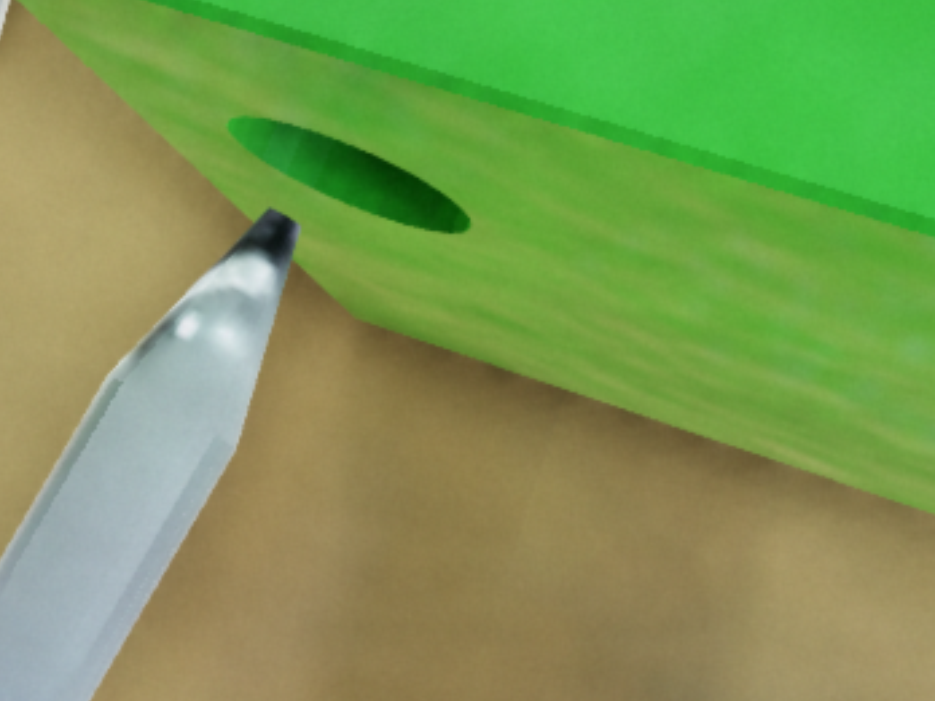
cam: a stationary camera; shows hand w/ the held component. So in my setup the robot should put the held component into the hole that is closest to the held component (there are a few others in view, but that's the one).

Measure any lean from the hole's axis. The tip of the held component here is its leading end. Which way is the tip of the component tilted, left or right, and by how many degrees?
Right, 7 degrees
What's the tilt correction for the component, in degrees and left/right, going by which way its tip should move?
7° left
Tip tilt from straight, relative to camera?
5° toward the camera.
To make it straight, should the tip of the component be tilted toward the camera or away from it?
The tip should be tilted 5° away from the camera.
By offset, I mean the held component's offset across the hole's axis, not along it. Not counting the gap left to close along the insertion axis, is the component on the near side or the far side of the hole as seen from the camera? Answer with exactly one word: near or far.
far
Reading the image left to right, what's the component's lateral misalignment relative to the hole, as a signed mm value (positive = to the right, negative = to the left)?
-2.3 mm
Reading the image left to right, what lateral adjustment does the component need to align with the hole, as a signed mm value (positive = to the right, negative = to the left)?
+2.3 mm
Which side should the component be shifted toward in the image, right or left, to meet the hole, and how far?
Right, 2.3 mm
